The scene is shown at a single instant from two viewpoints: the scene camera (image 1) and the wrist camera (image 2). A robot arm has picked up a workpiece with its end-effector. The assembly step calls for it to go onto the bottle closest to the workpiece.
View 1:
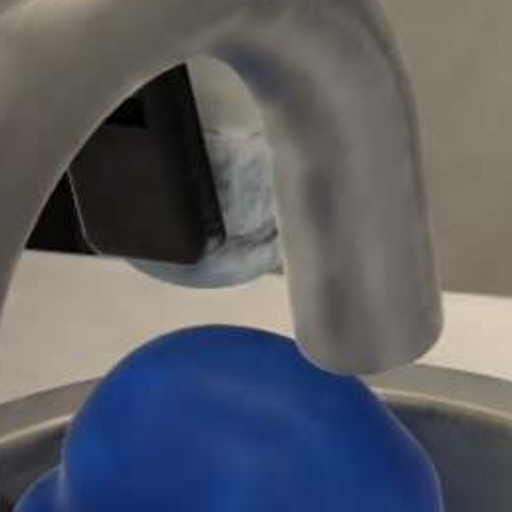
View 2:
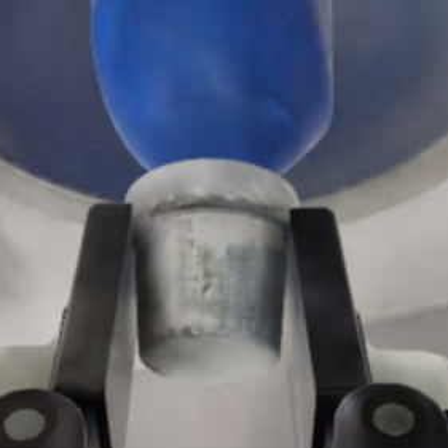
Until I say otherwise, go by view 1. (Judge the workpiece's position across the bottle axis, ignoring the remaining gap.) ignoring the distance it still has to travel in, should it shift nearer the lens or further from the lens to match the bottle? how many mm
nearer the lens, 2.5 mm
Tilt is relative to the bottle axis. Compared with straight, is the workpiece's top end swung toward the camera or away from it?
The top end is swung toward the camera.
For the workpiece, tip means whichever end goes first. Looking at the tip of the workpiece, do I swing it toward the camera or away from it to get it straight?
Toward
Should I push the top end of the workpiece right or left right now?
Left
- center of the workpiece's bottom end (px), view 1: (197, 234)
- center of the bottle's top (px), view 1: (217, 346)
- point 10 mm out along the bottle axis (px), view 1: (212, 286)
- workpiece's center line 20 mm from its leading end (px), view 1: (211, 120)
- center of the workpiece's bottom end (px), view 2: (211, 205)
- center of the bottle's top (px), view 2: (209, 137)
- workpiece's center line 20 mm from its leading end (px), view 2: (209, 331)
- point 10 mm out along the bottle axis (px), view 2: (207, 182)
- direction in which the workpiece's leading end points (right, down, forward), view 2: [0.02, -0.88, 0.47]
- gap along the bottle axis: 17.3 mm
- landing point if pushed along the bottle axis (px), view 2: (214, 124)
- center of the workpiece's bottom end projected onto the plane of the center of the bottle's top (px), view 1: (206, 338)
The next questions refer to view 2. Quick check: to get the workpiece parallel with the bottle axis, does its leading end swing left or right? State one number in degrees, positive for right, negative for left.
1
